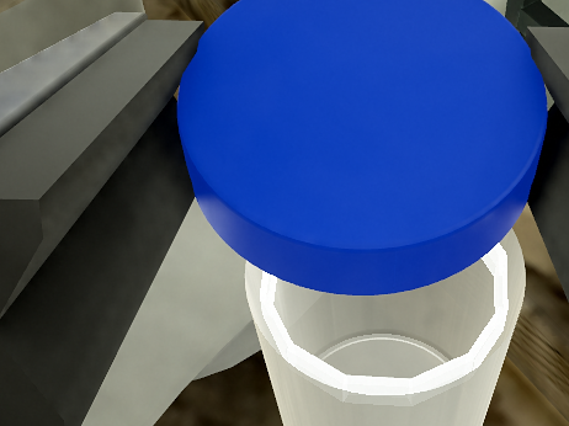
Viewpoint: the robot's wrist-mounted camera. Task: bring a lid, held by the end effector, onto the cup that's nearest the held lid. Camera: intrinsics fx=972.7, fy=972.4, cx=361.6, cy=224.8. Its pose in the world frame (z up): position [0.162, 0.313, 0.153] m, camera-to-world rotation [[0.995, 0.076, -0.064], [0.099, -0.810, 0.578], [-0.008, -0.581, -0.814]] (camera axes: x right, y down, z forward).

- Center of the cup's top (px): (384, 274)
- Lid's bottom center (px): (362, 142)
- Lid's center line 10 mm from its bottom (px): (362, 92)
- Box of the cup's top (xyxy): [260, 177, 508, 386]
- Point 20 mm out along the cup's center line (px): (386, 198)
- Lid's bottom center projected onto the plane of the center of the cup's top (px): (363, 273)
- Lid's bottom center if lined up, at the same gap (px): (387, 143)
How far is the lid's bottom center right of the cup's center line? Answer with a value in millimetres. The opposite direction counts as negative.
-3.4
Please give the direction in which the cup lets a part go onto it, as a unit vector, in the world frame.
[0.00, 0.00, -1.00]
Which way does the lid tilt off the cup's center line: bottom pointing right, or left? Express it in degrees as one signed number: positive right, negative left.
-1
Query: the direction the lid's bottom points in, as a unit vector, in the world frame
[-0.02, 0.05, -1.00]
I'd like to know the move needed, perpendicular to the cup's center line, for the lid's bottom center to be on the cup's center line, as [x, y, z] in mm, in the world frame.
[3.4, 0.2, 0.0]
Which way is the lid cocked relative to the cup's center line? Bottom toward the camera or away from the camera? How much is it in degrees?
3° away
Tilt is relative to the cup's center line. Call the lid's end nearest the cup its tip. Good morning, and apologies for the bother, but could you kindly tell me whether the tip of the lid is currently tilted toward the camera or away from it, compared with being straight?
Away
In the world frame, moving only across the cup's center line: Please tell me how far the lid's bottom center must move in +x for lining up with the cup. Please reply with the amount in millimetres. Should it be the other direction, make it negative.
3.4
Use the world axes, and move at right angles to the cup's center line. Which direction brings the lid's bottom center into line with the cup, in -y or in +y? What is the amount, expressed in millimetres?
0.2 mm +y
